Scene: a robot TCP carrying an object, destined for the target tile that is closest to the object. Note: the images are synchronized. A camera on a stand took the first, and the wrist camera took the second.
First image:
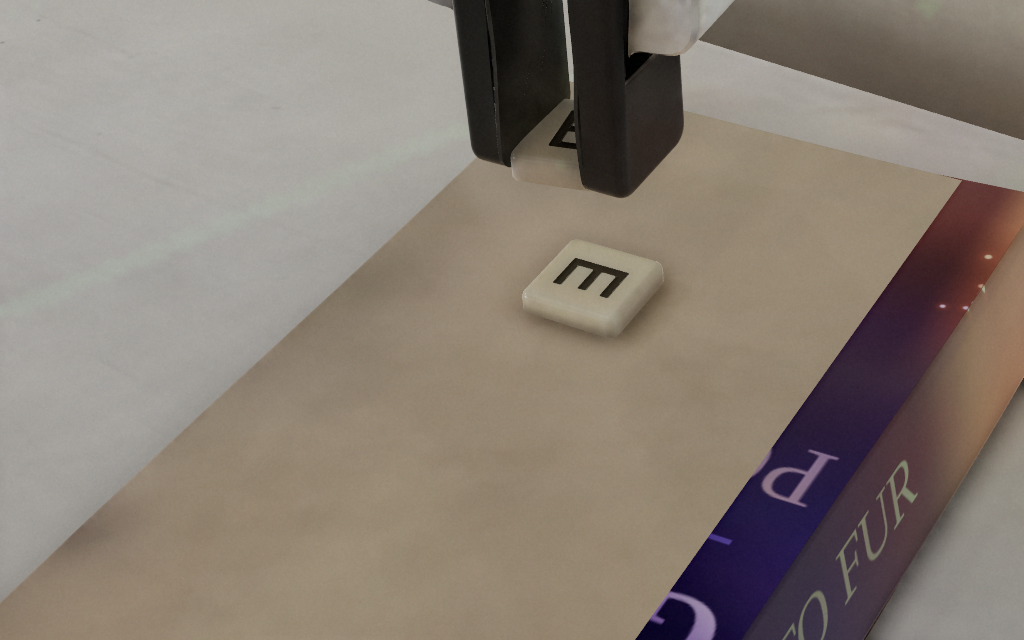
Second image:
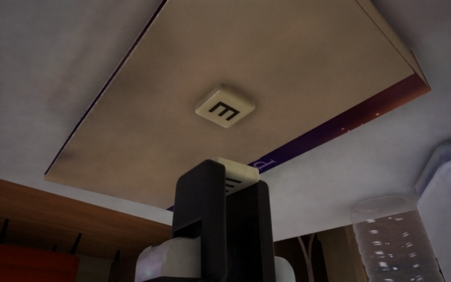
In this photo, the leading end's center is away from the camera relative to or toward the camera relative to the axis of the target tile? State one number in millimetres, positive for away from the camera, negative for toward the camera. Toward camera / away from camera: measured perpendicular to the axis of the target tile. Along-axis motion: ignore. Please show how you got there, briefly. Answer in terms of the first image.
The first image: leading end at (584, 156), target tile at (592, 277)
The second image: leading end at (225, 173), target tile at (225, 111)
Let g be the gap along the axis, d the offset away from the first image's camera, and s the offset to the right in the first image
s ≈ 0.2 mm
In the first image it looks 20.1 mm out along the axis: 0.8 g + 0.6 d = 20.1
In the second image it looks 23.6 mm out along the axis: 0.78 g - 0.63 d + 0.09 s = 23.6
Solving: g = 27.6 mm, d = -3.3 mm
=> -3.3

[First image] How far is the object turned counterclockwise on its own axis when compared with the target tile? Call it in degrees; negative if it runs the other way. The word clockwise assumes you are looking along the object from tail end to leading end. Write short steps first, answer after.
Across its leading end, its midline runs from (531, 149) to (639, 164)
Matched to the target tile, that would run from (535, 144) to (635, 169)
So it's rolled about 10° counterclockwise
=> 10

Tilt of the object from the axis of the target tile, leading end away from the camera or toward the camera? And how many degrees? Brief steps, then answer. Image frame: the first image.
Leading end at (584, 156)
10 mm back along its center line: (580, 105)
If it were straight, that would be at (580, 105)
The difference has a component of 0.0 px toward the camera
At about 3.24 px/mm, that's 0.0 / 3.24 = 0.0 mm
Its tail end leans asin(0.0 / 10) = 0° that way
=> 0 degrees
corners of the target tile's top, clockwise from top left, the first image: (572, 234), (666, 261), (613, 322), (517, 293)
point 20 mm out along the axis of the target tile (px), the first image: (585, 183)
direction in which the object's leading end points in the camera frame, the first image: [0.10, 0.78, 0.62]
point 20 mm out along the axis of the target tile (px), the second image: (225, 151)
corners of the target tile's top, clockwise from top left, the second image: (193, 113), (221, 89), (257, 109), (227, 129)
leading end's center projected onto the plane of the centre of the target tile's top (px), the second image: (224, 116)
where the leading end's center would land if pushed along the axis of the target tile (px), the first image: (594, 288)
